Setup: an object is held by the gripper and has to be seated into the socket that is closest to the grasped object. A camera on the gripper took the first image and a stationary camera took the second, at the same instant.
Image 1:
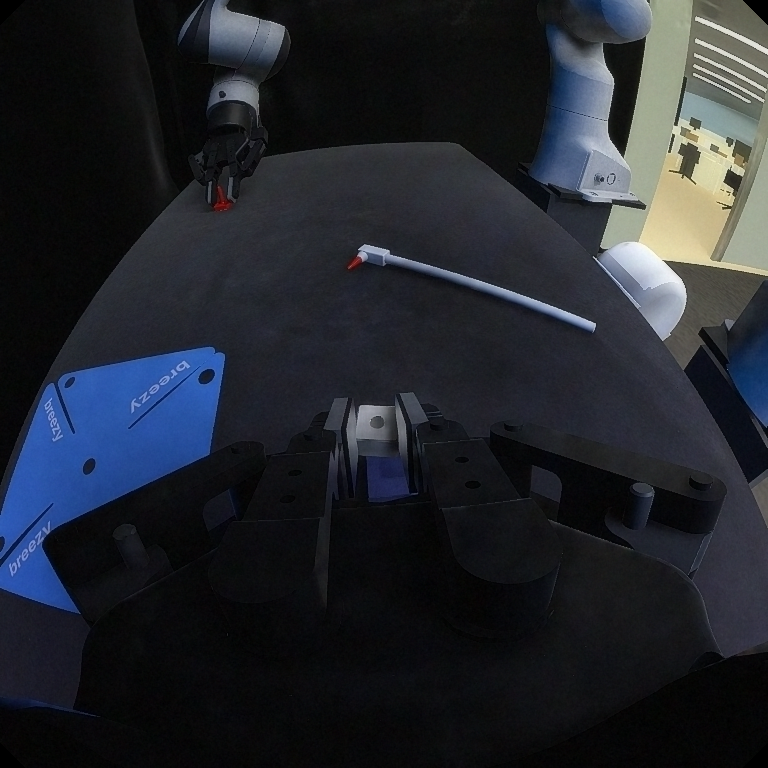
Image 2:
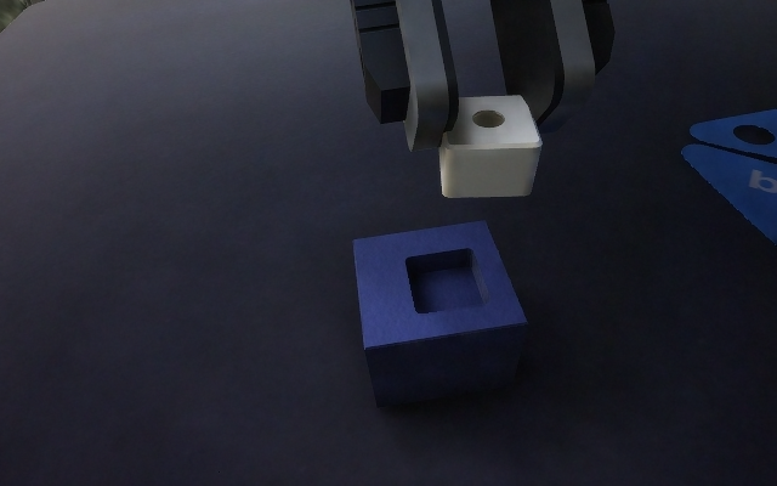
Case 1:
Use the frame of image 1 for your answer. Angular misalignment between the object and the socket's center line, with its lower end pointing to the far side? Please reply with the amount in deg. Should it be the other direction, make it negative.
-1
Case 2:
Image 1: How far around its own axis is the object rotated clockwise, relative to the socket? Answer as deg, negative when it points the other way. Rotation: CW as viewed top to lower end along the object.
9
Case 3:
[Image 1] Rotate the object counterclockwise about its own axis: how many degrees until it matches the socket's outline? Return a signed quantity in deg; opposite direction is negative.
9
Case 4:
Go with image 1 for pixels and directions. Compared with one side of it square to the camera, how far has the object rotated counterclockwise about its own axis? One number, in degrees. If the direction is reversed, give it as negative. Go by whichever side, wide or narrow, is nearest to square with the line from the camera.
-10
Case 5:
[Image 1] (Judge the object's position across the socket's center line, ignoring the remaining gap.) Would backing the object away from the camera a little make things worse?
No
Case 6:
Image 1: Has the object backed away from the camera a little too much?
No
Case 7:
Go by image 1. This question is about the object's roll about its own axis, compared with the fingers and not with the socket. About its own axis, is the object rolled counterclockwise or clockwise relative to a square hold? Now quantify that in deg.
9 degrees clockwise
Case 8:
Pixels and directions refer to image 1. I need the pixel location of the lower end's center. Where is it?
(379, 439)
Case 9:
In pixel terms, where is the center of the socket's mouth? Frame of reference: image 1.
(397, 460)
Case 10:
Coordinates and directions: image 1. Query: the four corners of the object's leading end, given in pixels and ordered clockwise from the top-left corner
(361, 421), (400, 423), (398, 458), (356, 455)
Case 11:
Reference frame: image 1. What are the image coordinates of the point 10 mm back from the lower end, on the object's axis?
(377, 425)
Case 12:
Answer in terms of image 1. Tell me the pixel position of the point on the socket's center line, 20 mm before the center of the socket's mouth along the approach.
(397, 438)
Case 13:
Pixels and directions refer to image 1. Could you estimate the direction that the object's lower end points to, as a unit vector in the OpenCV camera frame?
[0.04, 0.66, 0.75]
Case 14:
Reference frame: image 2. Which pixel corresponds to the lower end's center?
(482, 171)
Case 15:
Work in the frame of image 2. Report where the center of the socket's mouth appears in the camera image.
(445, 279)
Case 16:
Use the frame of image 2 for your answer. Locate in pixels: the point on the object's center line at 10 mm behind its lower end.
(487, 128)
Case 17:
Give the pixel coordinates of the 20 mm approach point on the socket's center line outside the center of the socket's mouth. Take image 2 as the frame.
(447, 217)
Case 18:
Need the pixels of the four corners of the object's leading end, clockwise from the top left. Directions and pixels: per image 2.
(438, 148), (517, 145), (531, 198), (442, 200)
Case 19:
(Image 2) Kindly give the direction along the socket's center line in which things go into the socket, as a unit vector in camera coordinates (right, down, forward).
[0.08, 0.69, 0.72]
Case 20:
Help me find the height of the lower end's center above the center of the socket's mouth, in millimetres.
27.4
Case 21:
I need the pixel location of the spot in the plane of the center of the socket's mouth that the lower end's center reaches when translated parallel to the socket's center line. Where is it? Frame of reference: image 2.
(473, 261)
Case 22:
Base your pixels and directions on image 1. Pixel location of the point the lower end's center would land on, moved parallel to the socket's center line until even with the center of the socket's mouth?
(381, 469)
